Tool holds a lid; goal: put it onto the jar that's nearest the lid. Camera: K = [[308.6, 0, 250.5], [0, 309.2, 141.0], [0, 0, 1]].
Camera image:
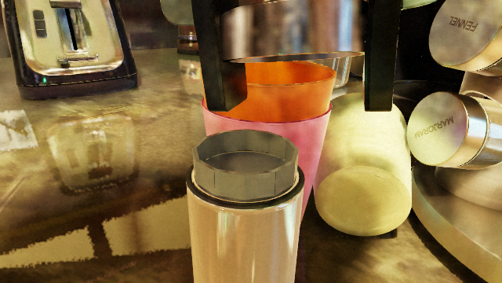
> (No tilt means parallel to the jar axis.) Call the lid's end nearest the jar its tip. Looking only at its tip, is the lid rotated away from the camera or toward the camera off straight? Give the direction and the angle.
Toward the camera, 12°
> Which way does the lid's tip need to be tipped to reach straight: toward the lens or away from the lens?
Away from the lens, by 12°.
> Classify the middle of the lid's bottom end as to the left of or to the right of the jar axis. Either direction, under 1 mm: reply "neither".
right
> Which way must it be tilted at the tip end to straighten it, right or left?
left
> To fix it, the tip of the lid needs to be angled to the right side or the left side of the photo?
It needs to be angled to the left side.
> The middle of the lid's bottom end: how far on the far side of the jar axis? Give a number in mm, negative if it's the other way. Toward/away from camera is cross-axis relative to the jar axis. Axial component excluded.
-2.6
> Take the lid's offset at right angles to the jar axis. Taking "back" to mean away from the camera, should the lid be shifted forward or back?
back
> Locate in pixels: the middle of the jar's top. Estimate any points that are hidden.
(245, 148)
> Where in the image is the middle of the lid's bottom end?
(294, 58)
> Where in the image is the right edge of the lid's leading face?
(367, 54)
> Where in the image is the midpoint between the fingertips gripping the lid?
(297, 108)
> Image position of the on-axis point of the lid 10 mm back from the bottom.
(293, 23)
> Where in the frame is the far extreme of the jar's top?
(249, 129)
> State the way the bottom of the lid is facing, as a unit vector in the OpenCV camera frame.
[0.05, 0.98, 0.21]
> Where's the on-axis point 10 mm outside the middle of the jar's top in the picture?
(246, 121)
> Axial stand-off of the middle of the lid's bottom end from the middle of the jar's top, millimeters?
32.0 mm
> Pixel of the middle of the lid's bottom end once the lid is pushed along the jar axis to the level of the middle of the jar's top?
(287, 153)
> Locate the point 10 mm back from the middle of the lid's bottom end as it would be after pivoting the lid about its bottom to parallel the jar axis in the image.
(296, 22)
